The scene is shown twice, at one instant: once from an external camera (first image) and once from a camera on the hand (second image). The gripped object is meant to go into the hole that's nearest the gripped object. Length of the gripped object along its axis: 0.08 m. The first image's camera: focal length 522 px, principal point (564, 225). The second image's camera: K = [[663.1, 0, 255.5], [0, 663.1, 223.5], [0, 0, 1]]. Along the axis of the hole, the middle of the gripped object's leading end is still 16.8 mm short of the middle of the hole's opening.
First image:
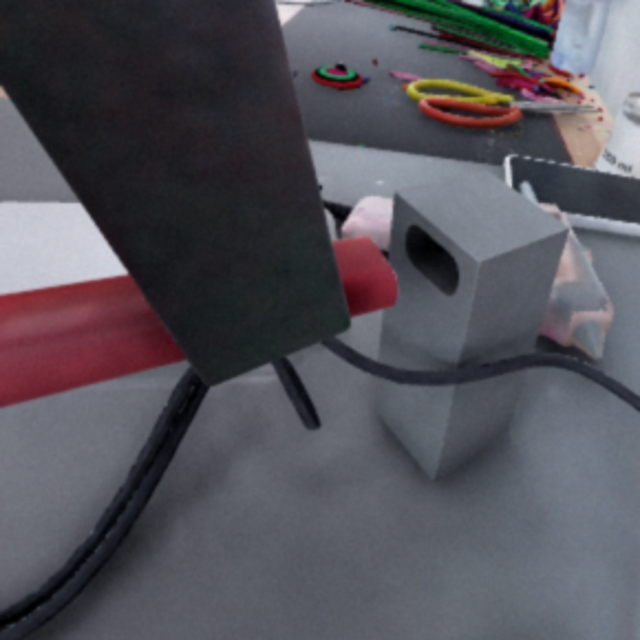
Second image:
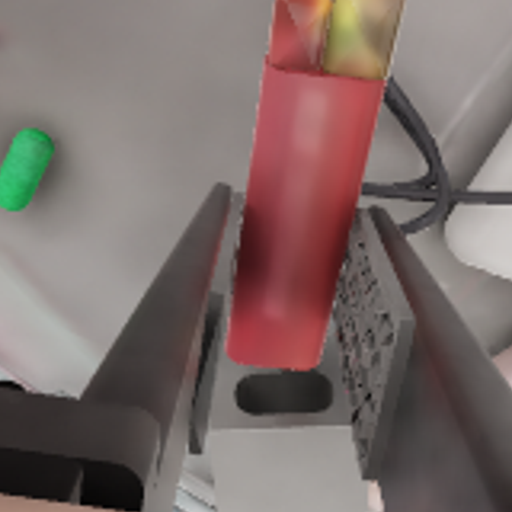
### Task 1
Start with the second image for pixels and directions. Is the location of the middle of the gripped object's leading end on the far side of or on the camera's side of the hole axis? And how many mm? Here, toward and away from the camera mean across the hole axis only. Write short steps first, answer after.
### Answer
The second image: leading end at (272, 353), hole at (284, 392)
The first image: leading end at (381, 269), hole at (431, 259)
Let g be the gap along the axis, d the offset away from the second image's camera, and s the offset to the right in the second image
s ≈ -2.5 mm
In the second image it looks 8.3 mm out along the axis: 0.7 g + 0.71 d + 0.01 s = 8.3
In the first image it looks -1.6 mm across the axis (down is positive): 0.7 d - 0.72 s = -1.6
Solving: g = 16.8 mm, d = -4.9 mm
So: Camera's side, 4.9 mm
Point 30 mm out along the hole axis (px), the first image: (322, 297)
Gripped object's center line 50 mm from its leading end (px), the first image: (109, 326)
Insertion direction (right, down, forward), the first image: [0.65, -0.24, 0.72]
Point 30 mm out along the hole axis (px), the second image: (282, 291)
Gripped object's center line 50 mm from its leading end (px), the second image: (310, 147)
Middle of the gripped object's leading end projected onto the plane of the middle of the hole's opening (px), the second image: (273, 408)
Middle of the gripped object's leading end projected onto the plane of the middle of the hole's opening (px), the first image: (439, 250)
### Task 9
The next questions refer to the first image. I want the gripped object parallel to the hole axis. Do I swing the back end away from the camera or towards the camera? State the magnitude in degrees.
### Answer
Towards, 6 degrees
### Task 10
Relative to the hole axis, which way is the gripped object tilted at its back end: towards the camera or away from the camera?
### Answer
Away
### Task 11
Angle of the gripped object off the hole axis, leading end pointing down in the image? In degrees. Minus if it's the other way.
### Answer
7
